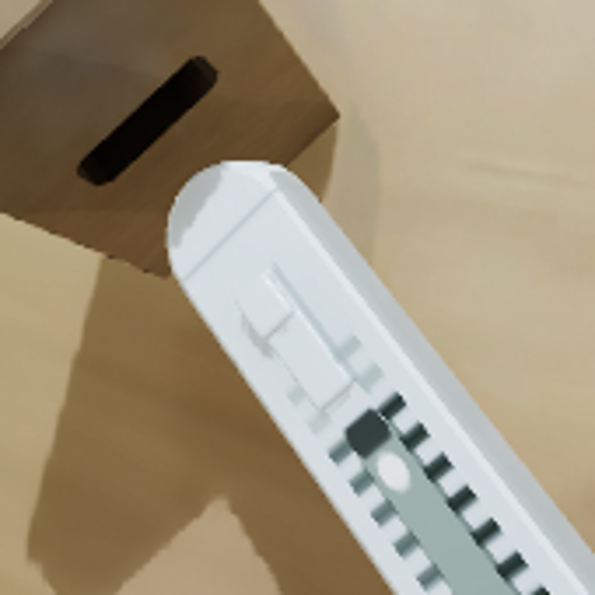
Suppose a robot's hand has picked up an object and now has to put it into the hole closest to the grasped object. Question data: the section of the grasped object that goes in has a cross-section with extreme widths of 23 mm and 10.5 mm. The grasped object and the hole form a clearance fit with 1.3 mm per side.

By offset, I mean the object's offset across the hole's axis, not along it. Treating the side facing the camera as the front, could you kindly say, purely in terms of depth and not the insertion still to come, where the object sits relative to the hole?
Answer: Behind it

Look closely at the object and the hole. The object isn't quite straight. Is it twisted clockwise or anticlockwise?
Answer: anticlockwise

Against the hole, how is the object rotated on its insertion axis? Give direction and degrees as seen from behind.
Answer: Anticlockwise 18°

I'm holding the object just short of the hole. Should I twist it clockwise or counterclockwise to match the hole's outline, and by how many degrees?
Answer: Clockwise, 18 degrees.

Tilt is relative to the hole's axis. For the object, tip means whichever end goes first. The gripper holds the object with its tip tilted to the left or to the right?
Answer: The tip is tilted to the right.

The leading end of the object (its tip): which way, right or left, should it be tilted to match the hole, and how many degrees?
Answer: Left, 5°

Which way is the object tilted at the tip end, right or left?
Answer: Right
